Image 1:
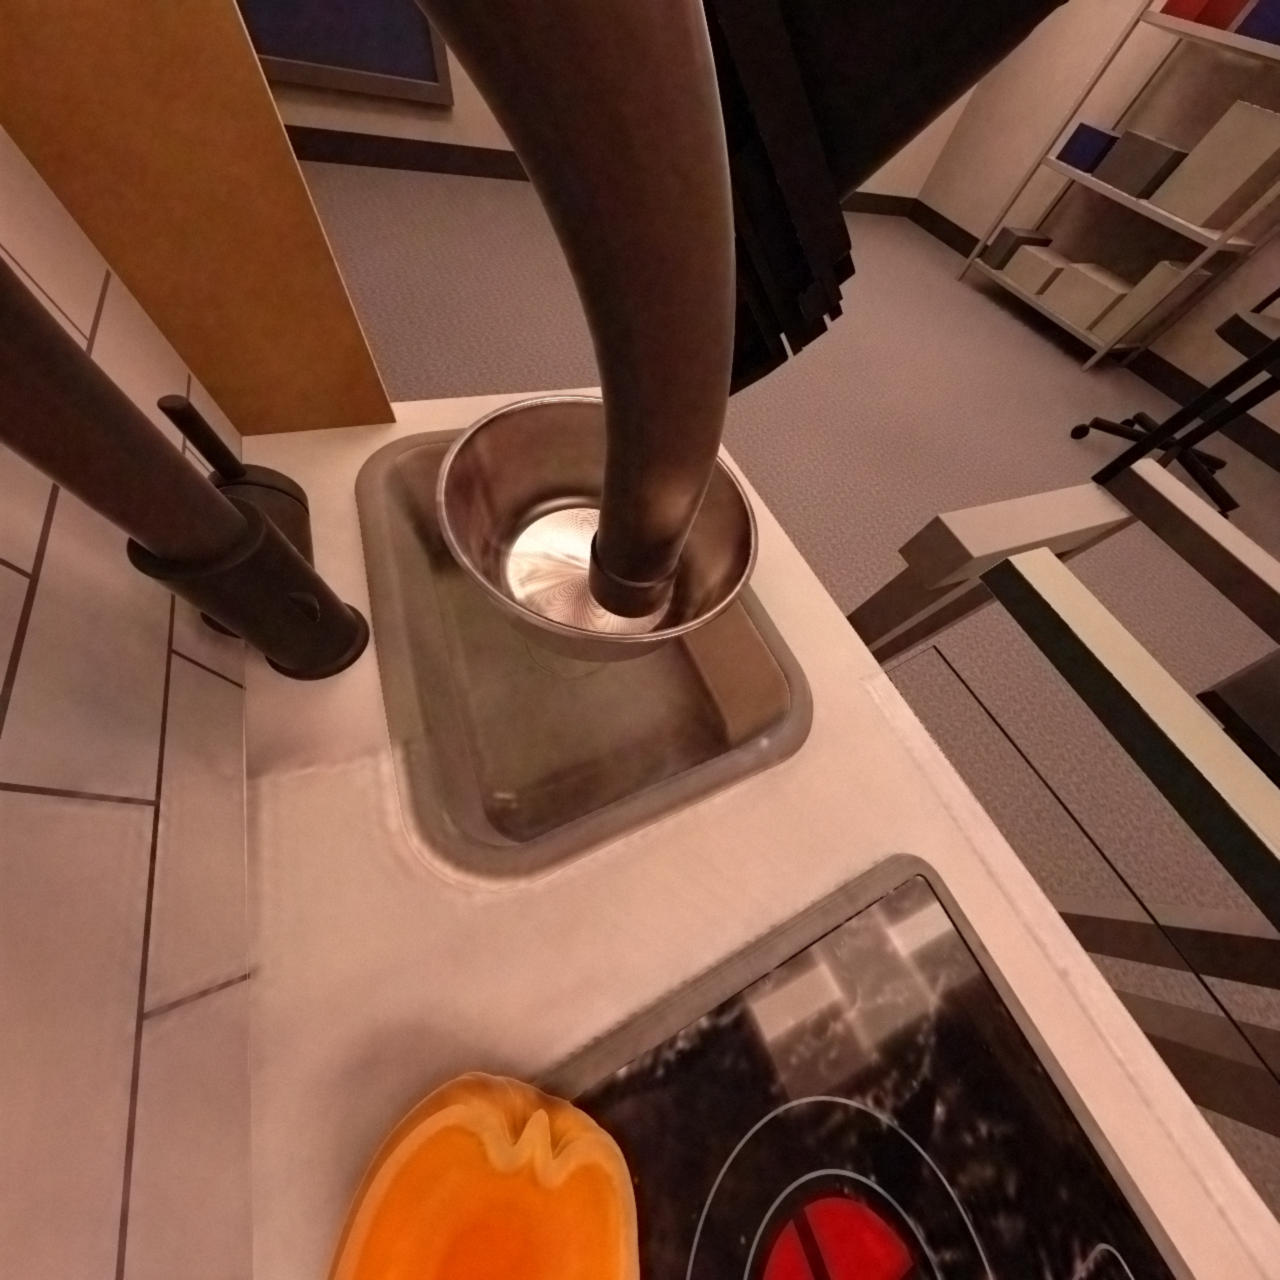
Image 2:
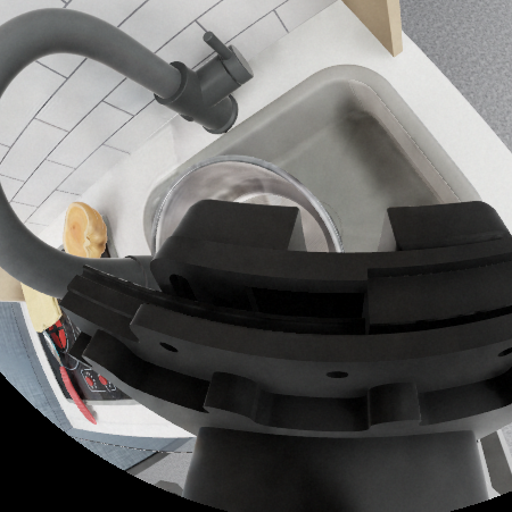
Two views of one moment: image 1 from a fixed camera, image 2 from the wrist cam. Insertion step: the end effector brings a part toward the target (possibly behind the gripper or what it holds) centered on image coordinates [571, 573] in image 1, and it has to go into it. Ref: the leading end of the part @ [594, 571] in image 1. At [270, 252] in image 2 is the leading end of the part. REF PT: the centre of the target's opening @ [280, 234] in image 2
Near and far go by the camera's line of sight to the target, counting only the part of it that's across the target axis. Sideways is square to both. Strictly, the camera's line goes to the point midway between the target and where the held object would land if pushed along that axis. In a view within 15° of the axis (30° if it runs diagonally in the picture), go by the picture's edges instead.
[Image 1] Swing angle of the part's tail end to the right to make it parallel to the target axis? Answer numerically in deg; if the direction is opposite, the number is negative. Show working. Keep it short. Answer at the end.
Leading end at [594, 571]
10 mm back along its center line: [597, 559]
If it were straight, that would be at [596, 558]
The difference has a component of 1.4 px to the right
At about 2.19 px/mm, that's 1.4 / 2.19 = 0.6 mm
Its tail end leans asin(0.6 / 10) = 3° that way, so its leading end points to the left
So: -3
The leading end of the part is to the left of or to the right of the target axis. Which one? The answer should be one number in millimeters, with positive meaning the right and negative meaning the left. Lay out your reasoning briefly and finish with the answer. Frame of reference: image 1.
Leading end at [594, 571], target at [571, 573]
Gap along the axis ≈ 10.1 mm
Pushed straight in, it lands at [593, 584]
Its miss has a component of 22.6 px to the right
Scale that way ≈ 2.0 px/mm
Offset = 22.6 / 2.0 = 11.3 mm
So: 11.3
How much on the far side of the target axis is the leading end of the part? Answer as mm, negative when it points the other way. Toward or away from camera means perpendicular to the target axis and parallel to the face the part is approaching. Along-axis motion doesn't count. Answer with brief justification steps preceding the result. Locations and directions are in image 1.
Image 1: leading end at [594, 571], target at [571, 573]
Image 2: leading end at [270, 252], target at [280, 234]
Let g be the gap along the axis, d the offset away from image 1's camera, and s the offset to the right in image 1
s ≈ 11.3 mm
In image 1 it looks 1.6 mm out along the axis: 0.6 g + 0.8 d - 0.04 s = 1.6
In image 2 it looks 8.9 mm out along the axis: 0.39 g - 0.92 d + 0.02 s = 8.9
Solving: g = 10.2 mm, d = -5.1 mm
So: -5.1
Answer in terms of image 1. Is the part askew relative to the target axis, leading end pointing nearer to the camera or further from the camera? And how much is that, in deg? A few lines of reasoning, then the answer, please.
Leading end at [594, 571]
10 mm back along its center line: [597, 559]
If it were straight, that would be at [596, 558]
The difference has a component of 0.5 px nearer to the camera
At about 1.71 px/mm, that's 0.5 / 1.71 = 0.3 mm
Its tail end leans asin(0.3 / 10) = 2° that way, so its leading end points further from the camera
So: 2 deg further
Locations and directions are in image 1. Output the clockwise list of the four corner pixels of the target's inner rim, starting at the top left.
[364, 448], [632, 419], [815, 721], [449, 884]
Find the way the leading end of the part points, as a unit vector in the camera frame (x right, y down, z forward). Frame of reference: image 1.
[-0.23, 0.43, 0.87]
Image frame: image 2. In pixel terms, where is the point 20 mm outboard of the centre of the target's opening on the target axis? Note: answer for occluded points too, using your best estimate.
[268, 236]
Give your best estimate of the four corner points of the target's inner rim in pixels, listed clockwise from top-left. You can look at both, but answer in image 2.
[141, 206], [349, 58], [490, 236], [224, 376]
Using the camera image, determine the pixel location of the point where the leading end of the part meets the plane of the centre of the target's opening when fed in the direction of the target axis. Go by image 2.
[276, 251]
